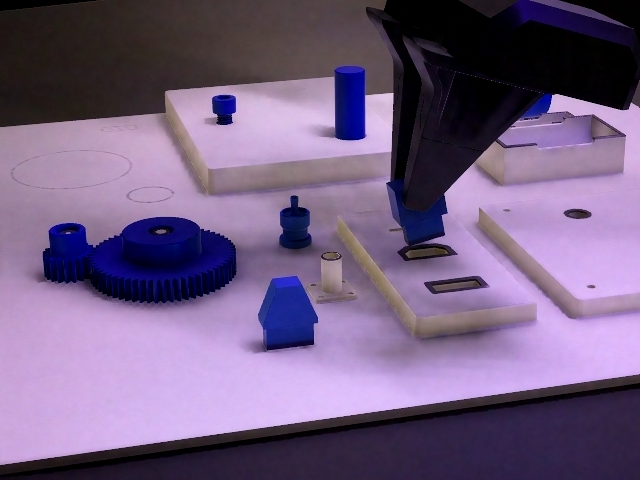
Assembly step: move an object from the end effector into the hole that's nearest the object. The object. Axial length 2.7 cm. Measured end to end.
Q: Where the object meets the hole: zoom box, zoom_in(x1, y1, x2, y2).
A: zoom_in(360, 170, 460, 270)
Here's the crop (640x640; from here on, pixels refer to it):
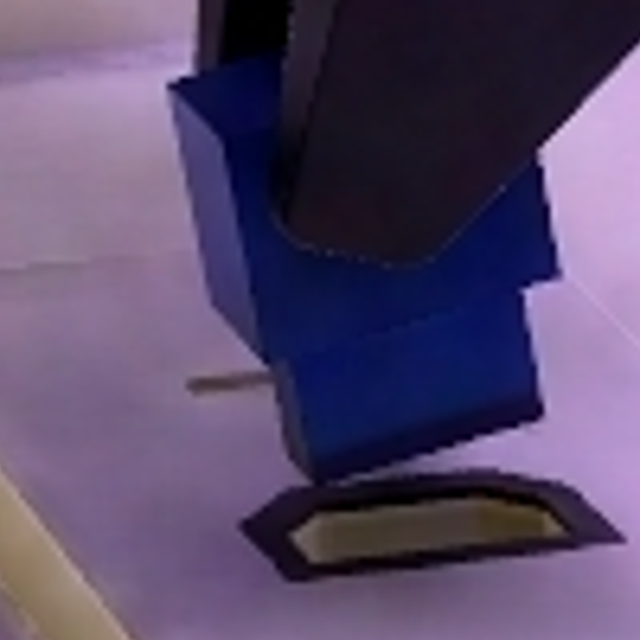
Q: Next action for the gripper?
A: Swing the object's rear end 10° right and 3° farther from the camera, pivoting on its lower end. Then guide it straight in.
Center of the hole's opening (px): (421, 520)
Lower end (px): (411, 432)
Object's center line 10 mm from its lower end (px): (386, 296)
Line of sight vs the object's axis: 65°
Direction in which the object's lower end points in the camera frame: [0.20, 0.89, 0.41]
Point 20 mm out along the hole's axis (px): (425, 238)
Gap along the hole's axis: 6.5 mm
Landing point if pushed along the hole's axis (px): (410, 523)
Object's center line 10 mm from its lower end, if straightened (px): (413, 291)
